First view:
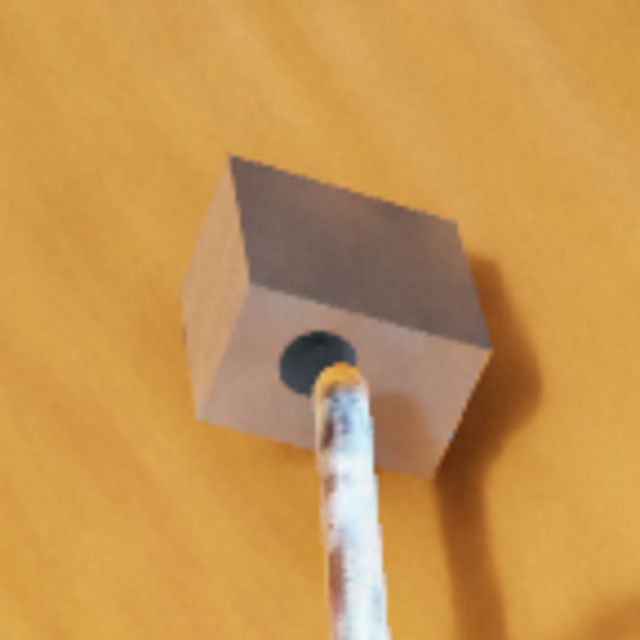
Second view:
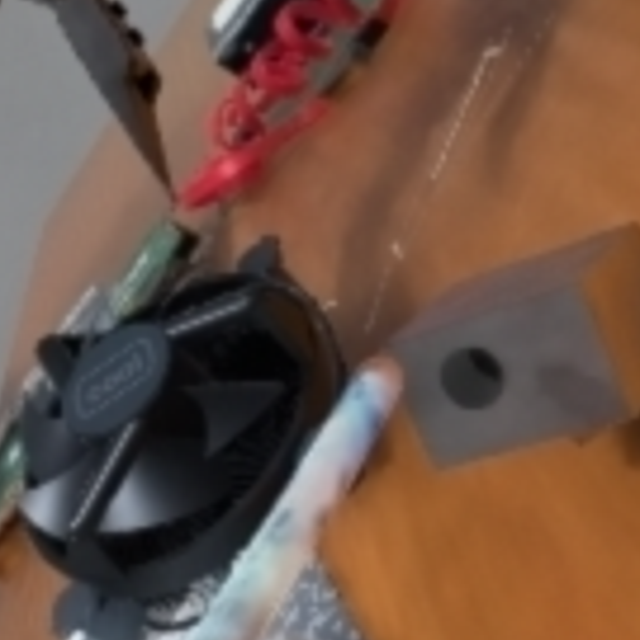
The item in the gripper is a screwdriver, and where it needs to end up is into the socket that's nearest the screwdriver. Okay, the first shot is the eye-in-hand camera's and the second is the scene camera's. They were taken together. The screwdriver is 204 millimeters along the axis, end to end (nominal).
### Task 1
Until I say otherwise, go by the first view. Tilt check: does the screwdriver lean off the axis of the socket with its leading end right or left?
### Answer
right

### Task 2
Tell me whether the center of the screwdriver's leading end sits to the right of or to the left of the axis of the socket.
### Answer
right

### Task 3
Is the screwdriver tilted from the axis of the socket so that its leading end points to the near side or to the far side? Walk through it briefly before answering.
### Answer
If it were straight, the screwdriver would be seen about 33° from end-on
It's seen about 46° from end-on
Its rear end leans 46 - 33 = 13° to the far side, so its leading end points to the near side
=> near side

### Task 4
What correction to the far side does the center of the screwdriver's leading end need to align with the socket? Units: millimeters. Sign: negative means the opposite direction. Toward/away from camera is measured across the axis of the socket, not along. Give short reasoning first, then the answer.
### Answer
The first view: leading end at x=338, y=378, socket at x=318, y=364
The second view: leading end at x=382, y=372, socket at x=472, y=378
Let g be the gap along the axis, d the offset away from the first view's camera, and s the offset to the right in the first view
s ≈ 2.3 mm
In the first view it looks 2.1 mm out along the axis: 0.54 g + 0.84 d - 0.01 s = 2.1
In the second view it looks -9.5 mm across the axis (right is positive): 1.0 d - 0.08 s = -9.5
Solving: g = 18.4 mm, d = -9.3 mm
=> 9.3
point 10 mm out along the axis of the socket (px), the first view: x=326, y=407
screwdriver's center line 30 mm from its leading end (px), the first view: x=364, y=563
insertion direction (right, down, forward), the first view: [-0.10, -0.71, 0.69]
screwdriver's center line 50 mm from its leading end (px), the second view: x=275, y=605
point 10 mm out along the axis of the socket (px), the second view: x=448, y=403
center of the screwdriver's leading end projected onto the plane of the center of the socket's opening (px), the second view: x=431, y=328
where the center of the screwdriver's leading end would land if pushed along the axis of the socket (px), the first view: x=322, y=299
